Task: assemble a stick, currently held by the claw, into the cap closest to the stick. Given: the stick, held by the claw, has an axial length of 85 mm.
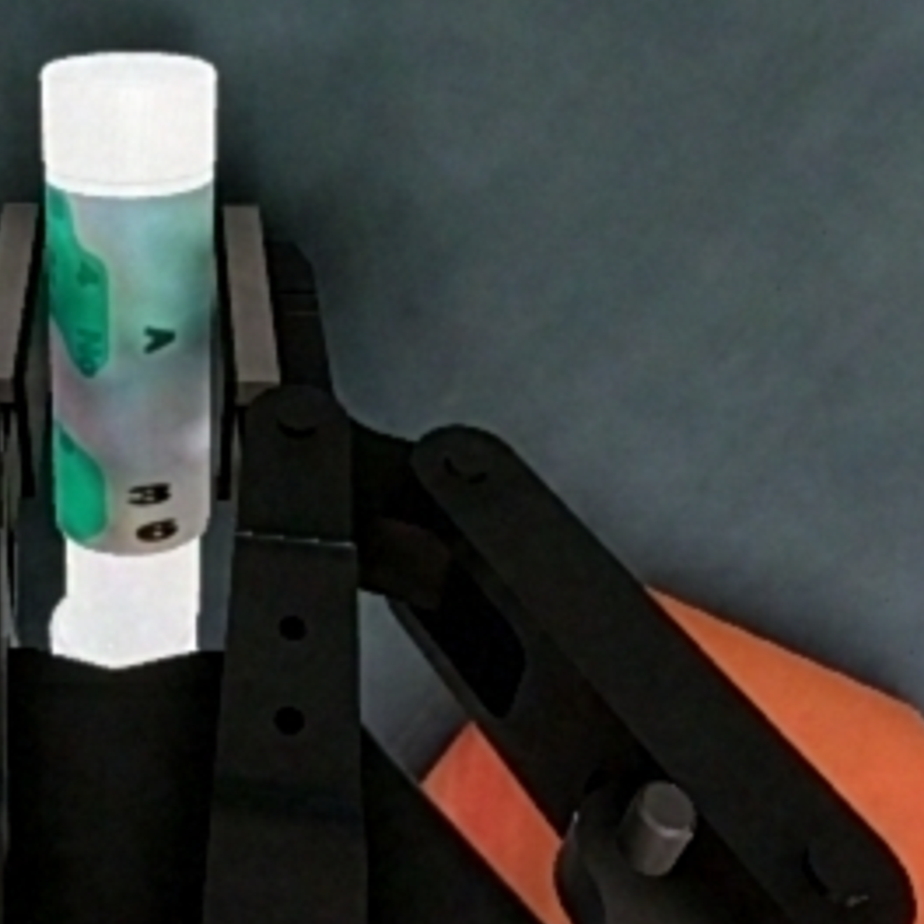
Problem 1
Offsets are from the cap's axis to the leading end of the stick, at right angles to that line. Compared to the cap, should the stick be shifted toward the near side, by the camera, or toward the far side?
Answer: Toward the far side, 4.8 mm.
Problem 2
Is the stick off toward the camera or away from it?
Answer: toward
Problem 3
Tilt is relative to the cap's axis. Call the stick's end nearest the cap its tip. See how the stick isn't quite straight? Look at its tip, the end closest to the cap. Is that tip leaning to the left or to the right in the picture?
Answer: Left
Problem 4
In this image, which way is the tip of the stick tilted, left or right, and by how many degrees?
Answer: Left, 2 degrees
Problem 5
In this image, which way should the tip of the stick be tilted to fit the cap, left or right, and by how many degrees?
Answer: Right, 2 degrees
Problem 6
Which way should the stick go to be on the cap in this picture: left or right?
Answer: left
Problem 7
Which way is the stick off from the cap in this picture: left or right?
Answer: right
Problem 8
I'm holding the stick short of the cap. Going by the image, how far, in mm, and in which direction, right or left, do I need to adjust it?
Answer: 1.7 mm, left
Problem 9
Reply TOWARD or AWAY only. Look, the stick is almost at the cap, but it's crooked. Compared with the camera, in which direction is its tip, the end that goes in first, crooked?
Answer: TOWARD
